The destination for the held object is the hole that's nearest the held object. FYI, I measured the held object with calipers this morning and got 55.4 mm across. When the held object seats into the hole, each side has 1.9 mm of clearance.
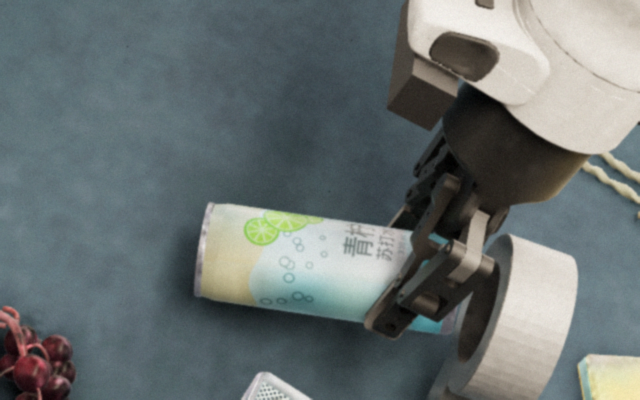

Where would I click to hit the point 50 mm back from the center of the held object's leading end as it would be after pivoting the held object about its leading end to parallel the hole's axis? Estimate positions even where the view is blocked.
[374, 258]
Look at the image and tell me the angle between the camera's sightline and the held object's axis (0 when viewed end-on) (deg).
86°
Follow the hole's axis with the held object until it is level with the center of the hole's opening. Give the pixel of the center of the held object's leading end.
[472, 292]
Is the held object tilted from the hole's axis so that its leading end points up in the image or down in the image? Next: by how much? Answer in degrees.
Up, 11°
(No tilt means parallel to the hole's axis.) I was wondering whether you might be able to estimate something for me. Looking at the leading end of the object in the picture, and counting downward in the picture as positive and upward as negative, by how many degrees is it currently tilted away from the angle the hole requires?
-11°
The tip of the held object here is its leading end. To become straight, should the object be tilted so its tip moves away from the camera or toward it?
It should be tilted so its tip moves away from the camera.
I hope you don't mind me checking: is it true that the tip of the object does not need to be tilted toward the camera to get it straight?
Yes
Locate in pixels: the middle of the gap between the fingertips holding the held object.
[386, 288]
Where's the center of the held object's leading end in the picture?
[457, 287]
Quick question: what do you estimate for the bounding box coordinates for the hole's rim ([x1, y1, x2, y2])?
[457, 261, 499, 363]
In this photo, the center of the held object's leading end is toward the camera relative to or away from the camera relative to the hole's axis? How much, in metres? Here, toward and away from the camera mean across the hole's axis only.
Can't tell exactly from this view: somewhere between 0.027 m away and 0.037 m away. I'd look again from closer, or from another side.
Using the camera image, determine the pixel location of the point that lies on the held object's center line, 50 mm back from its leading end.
[369, 274]
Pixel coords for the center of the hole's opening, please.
[478, 312]
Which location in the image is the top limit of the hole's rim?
[495, 261]
